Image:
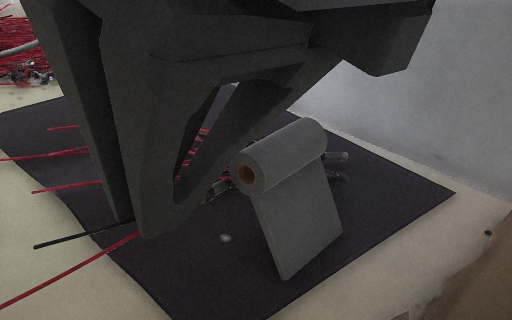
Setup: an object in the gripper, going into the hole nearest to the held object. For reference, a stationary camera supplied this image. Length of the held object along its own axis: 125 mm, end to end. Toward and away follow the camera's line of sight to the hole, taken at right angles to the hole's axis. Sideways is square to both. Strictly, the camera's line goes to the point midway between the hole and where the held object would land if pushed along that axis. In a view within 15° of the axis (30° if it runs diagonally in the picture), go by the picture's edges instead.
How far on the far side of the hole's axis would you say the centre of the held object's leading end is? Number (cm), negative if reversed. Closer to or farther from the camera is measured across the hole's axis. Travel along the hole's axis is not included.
+0.93
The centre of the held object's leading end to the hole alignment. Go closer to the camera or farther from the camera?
Closer
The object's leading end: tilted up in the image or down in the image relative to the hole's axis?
Down
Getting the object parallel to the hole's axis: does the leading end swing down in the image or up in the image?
Up
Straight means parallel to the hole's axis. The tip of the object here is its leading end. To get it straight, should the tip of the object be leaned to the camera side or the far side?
Lean it 5° to the camera side.
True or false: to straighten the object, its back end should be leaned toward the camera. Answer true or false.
false
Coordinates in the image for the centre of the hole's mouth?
[246, 174]
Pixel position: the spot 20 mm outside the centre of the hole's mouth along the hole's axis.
[207, 198]
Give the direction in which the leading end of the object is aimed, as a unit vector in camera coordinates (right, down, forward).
[0.61, -0.29, 0.74]
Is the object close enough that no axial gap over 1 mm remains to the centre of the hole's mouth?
Yes
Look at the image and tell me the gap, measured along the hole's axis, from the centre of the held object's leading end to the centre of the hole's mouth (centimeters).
0.04 cm
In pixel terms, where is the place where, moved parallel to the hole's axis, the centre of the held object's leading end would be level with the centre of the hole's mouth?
[230, 181]
